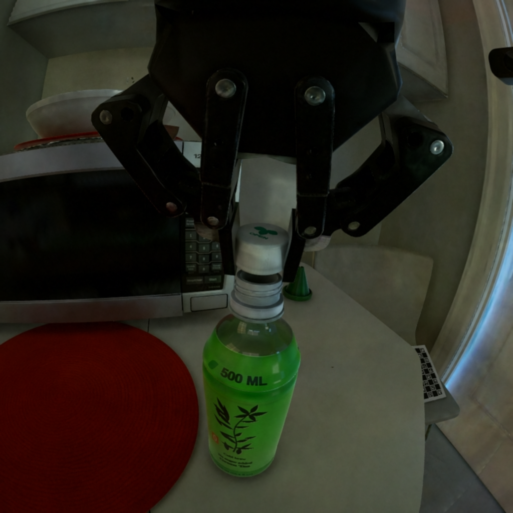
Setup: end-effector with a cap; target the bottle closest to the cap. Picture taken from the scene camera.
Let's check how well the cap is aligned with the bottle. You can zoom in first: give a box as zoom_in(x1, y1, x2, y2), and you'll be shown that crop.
zoom_in(200, 220, 300, 320)
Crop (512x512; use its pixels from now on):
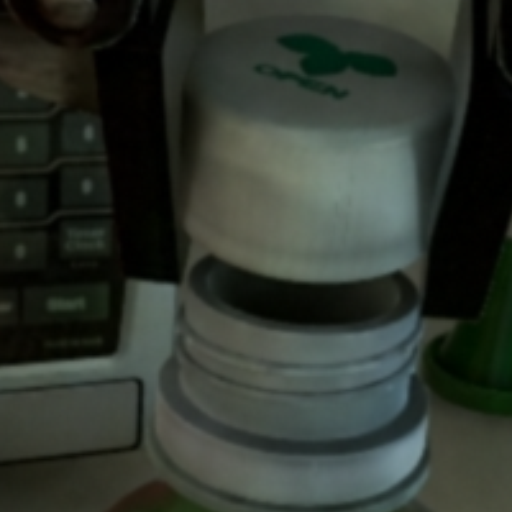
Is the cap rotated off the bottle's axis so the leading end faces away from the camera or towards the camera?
away
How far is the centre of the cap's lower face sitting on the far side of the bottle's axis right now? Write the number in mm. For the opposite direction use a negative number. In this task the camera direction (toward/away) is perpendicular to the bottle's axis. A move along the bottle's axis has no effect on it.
3.7
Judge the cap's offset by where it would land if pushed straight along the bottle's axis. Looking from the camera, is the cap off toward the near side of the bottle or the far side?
Far side
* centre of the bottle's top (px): (304, 282)
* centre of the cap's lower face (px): (309, 208)
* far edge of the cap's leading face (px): (315, 142)
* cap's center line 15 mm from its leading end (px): (319, 85)
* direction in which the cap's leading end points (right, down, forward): [-0.07, 0.85, 0.52]
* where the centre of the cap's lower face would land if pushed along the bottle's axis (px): (303, 269)
